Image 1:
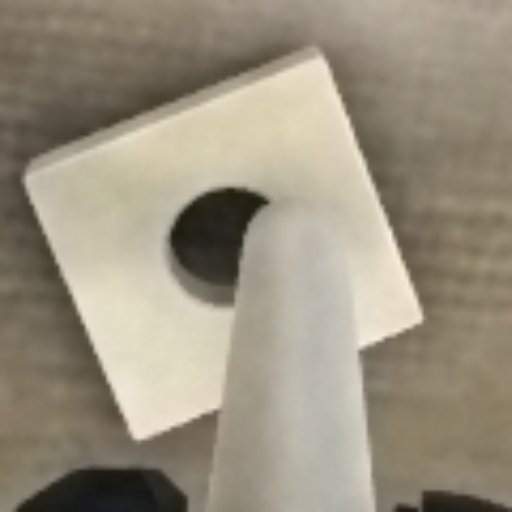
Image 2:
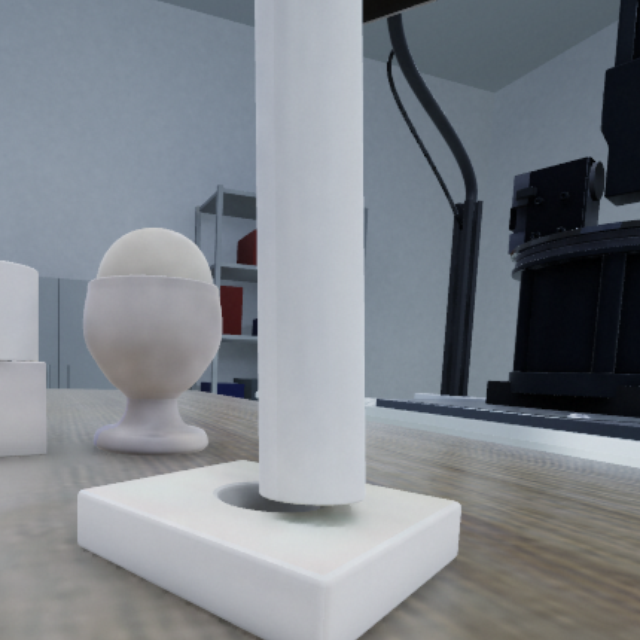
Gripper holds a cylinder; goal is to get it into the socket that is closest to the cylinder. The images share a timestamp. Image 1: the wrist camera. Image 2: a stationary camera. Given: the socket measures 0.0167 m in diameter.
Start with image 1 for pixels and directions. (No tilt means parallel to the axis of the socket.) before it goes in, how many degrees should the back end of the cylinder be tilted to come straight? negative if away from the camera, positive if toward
-1.6°

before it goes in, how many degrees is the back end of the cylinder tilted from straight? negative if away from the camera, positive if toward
+1.6°

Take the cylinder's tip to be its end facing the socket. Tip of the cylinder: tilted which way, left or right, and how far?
4.5° to the right

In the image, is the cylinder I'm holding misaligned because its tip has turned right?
Yes

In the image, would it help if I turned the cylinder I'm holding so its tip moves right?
No

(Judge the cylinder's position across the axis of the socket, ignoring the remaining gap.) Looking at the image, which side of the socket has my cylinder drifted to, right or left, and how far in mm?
Right, 9 mm

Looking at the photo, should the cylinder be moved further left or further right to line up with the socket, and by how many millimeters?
Further left, 9 mm
